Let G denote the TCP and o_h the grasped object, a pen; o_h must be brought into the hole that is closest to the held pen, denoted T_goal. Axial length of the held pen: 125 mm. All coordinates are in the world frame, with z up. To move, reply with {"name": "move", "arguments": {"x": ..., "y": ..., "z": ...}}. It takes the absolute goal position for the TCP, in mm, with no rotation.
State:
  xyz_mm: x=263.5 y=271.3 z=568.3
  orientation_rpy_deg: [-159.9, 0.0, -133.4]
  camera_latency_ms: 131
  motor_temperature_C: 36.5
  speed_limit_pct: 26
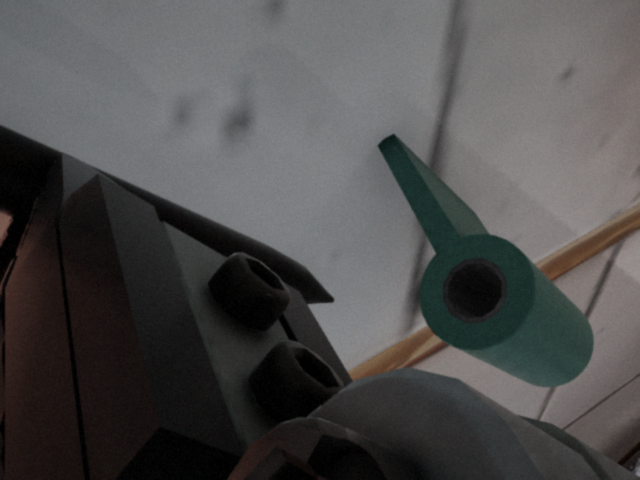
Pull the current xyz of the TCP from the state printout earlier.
x=263.5 y=271.3 z=568.3

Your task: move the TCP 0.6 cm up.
{"name": "move", "arguments": {"x": 263.5, "y": 271.3, "z": 574.3}}
